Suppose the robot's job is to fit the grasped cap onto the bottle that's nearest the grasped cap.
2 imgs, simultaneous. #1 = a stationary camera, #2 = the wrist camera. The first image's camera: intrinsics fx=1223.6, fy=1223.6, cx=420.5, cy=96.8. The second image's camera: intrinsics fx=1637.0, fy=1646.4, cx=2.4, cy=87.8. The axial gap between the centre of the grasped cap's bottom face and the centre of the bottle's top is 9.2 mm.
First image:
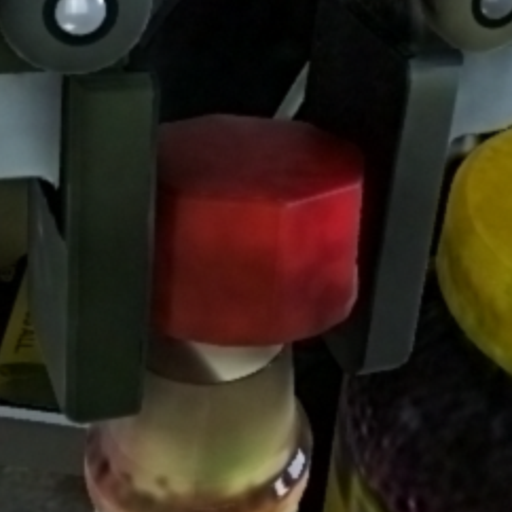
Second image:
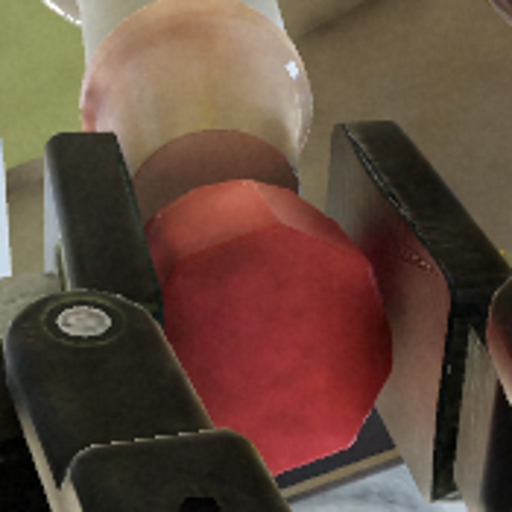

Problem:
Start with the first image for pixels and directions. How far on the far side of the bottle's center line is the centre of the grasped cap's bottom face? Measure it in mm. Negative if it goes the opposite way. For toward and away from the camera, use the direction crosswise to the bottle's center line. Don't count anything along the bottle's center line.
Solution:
-4
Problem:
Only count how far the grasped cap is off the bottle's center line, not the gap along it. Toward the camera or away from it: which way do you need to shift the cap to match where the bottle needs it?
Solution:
Away
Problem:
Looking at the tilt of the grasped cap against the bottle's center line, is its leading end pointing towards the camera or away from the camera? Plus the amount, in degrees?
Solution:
Towards, 15°
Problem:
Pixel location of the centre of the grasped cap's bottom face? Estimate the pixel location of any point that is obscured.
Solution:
(238, 287)
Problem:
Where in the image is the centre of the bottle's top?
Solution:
(207, 323)
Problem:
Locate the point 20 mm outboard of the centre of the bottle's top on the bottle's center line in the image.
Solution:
(215, 175)
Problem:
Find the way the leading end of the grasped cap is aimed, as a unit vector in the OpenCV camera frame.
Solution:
[-0.09, 0.95, 0.29]
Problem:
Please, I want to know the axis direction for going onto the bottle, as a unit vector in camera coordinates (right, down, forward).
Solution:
[-0.13, 0.84, 0.53]
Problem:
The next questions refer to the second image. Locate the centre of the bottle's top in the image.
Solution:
(213, 204)
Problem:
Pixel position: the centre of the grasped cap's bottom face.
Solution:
(233, 298)
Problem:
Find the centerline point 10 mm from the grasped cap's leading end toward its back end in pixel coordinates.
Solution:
(255, 337)
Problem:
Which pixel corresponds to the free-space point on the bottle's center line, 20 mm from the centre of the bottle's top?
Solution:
(235, 323)
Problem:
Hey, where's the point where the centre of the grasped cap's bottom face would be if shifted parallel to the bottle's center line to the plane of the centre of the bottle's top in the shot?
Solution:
(223, 245)
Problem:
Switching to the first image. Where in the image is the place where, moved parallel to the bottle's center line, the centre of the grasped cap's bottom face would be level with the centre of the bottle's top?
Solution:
(233, 352)
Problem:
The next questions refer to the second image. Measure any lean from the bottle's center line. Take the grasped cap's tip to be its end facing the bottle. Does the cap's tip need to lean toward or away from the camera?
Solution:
It needs to lean toward the camera.
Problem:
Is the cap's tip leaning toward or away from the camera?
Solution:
It's leaning away from the camera.
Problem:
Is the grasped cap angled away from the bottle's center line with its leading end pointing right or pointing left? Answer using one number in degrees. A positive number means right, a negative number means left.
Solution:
-8
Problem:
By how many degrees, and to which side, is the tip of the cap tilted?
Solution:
8° to the left
